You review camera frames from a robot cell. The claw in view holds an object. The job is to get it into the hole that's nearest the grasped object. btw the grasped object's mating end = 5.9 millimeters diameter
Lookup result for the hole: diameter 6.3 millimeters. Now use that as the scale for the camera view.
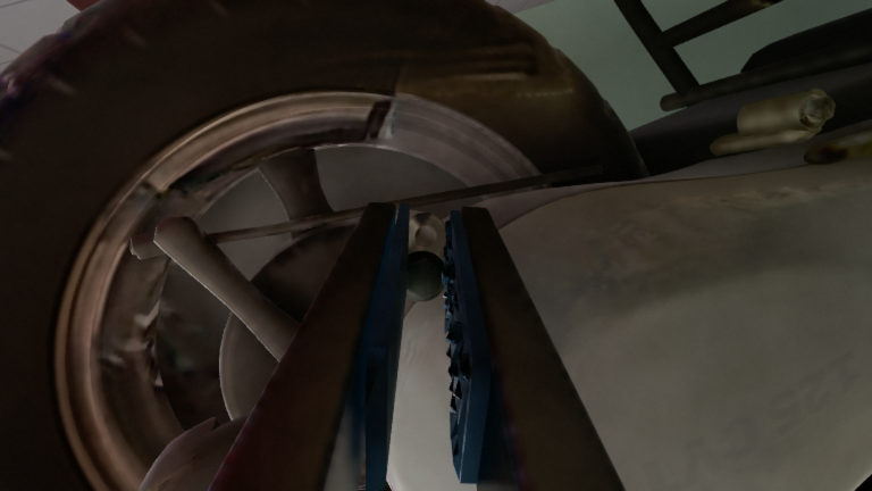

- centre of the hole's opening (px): (425, 235)
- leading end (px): (409, 258)
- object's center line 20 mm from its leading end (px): (415, 267)
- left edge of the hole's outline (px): (415, 235)
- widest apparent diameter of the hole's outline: 20 px
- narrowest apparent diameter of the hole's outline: 19 px
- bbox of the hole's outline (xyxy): [415, 225, 435, 245]
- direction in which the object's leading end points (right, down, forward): [-0.15, -0.10, 0.98]

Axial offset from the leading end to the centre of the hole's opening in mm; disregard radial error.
Unclear from nearly end-on: about 0 to 15 mm. A side view would settle it.
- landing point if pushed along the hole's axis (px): (405, 255)

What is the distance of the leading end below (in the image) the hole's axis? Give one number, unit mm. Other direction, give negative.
6

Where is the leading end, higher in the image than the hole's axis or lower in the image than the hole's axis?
lower

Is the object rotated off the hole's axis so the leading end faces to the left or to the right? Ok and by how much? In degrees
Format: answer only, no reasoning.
6 degrees right

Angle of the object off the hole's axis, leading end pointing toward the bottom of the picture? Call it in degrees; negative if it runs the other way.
1

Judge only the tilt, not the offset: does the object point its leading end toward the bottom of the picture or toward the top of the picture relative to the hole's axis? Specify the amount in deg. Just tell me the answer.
1 degree down
